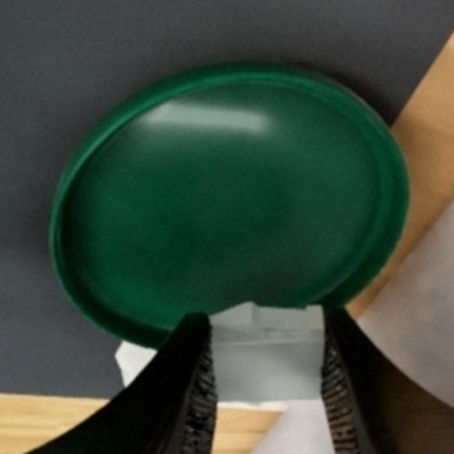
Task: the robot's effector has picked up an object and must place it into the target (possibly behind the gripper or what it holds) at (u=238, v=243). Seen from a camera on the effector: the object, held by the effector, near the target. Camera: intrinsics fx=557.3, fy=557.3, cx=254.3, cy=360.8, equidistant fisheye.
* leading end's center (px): (265, 344)
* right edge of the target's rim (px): (405, 196)
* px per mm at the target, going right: 4.3
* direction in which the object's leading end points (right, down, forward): [-0.01, -0.76, 0.64]
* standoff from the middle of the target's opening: 1.68 cm
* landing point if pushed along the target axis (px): (250, 294)
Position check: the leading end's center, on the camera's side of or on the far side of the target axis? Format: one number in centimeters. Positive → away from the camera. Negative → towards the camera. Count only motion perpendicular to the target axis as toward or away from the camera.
+1.91
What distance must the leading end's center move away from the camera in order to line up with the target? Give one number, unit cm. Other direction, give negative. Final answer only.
-1.91
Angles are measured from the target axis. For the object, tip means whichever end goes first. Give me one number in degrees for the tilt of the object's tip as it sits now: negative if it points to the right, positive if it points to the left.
-11°
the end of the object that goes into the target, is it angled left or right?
right
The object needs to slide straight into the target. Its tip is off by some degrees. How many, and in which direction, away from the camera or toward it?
8 degrees, away from the camera.
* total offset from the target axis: 1.91 cm
